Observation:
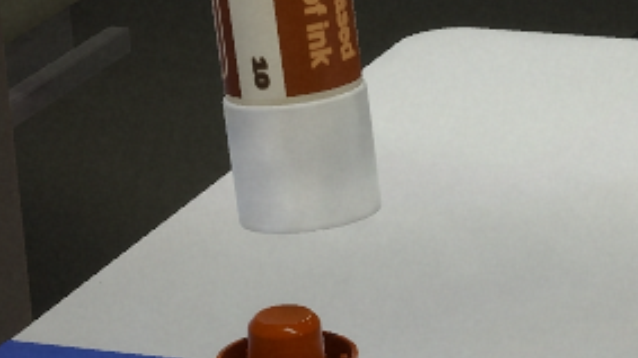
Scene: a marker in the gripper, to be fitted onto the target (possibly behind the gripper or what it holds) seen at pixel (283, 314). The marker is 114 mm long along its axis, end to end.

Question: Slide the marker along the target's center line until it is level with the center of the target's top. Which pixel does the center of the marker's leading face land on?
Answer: (317, 300)
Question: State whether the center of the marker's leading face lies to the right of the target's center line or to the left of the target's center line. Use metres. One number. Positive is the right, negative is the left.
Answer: 0.0044
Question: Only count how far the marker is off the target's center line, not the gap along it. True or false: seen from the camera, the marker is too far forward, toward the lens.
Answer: False
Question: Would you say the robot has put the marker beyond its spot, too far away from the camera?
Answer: Yes
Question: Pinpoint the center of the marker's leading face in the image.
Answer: (311, 215)
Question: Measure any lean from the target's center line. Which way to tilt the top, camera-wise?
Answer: Toward the camera.
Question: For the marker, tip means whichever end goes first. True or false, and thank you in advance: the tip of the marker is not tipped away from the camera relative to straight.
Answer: True
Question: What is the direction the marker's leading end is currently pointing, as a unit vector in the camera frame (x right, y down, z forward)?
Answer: [0.12, 0.97, 0.23]
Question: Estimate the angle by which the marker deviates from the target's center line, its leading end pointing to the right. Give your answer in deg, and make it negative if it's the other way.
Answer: 3
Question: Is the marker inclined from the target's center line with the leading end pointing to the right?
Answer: yes
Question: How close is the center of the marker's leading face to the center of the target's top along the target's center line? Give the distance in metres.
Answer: 0.0115 m
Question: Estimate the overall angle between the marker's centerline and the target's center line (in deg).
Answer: 7
